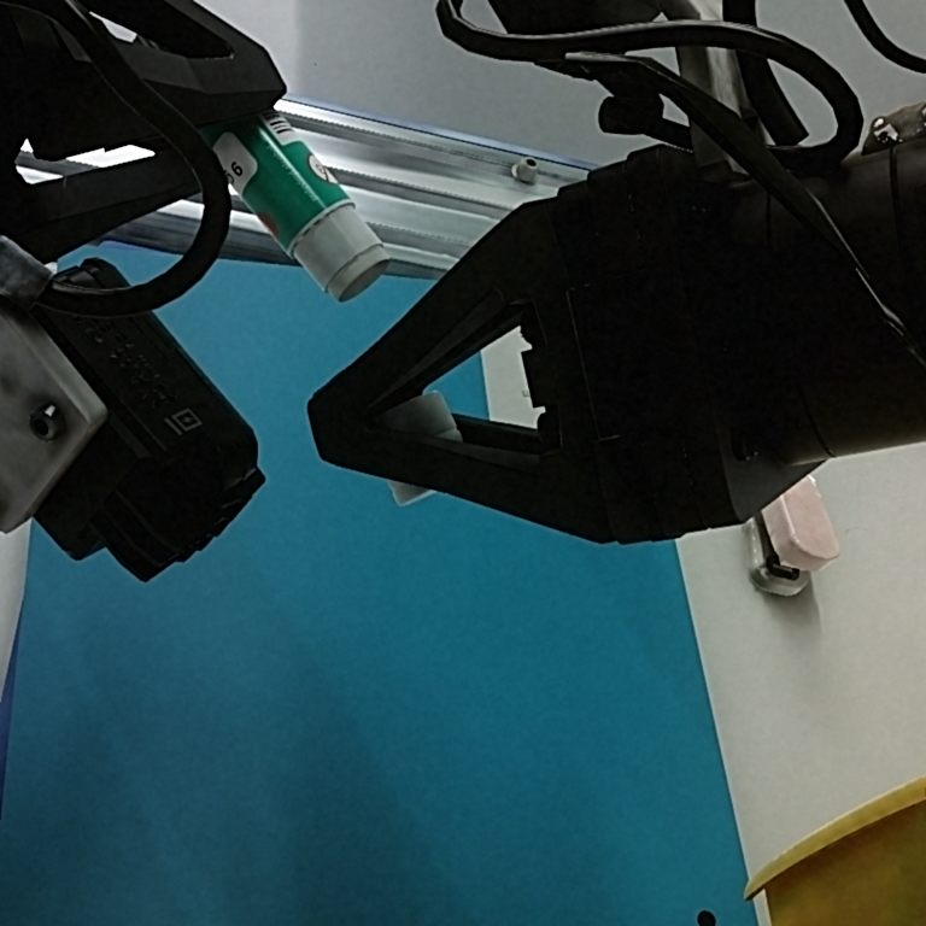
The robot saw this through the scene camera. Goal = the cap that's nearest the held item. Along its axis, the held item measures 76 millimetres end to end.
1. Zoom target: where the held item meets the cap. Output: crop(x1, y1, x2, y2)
crop(150, 0, 720, 570)
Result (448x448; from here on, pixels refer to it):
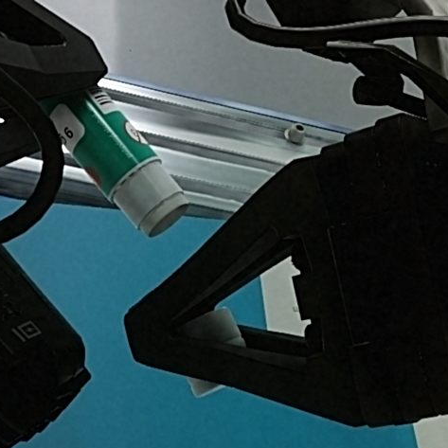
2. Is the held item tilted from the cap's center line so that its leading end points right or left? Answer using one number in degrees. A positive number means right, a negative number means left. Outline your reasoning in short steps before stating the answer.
Leading end at (169, 221)
30 mm back along its center line: (104, 143)
If it were straight, that would be at (126, 130)
The difference has a component of 25.1 px left
At about 3.41 px/mm, that's 25.1 / 3.41 = 7.4 mm
Its tail end leans asin(7.4 / 30) = 14° that way, so its leading end points right
Answer: 14
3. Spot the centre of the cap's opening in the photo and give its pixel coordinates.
(197, 321)
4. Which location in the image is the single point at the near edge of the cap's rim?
(195, 318)
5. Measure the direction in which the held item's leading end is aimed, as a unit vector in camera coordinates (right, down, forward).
[0.64, 0.77, -0.06]
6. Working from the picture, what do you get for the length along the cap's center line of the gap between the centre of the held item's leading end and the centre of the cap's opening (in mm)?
30.2 mm
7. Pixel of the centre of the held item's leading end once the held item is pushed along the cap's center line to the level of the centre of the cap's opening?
(213, 314)
